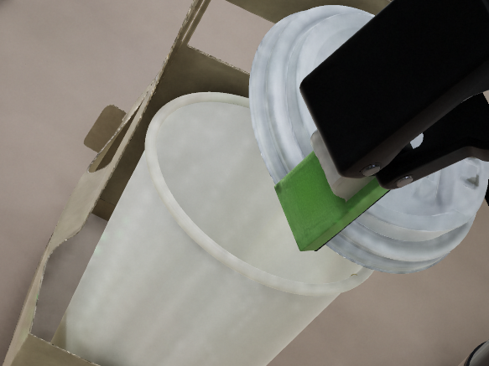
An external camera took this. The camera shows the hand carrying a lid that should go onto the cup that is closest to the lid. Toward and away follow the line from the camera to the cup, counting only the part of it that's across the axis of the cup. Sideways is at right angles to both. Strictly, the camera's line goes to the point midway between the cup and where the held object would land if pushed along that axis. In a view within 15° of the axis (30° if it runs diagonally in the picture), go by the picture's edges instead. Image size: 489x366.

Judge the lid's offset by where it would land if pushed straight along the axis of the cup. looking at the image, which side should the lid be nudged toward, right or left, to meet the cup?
left

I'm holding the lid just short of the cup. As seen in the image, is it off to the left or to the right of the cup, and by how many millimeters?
To the right, 16 mm

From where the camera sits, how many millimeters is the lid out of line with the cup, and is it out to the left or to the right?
16 mm, to the right

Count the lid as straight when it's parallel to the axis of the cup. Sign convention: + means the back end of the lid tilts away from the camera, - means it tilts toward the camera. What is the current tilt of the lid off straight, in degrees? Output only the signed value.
-10

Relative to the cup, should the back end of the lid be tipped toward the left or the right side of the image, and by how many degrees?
Toward the left side, 16 degrees

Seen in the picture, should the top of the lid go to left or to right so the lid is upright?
left
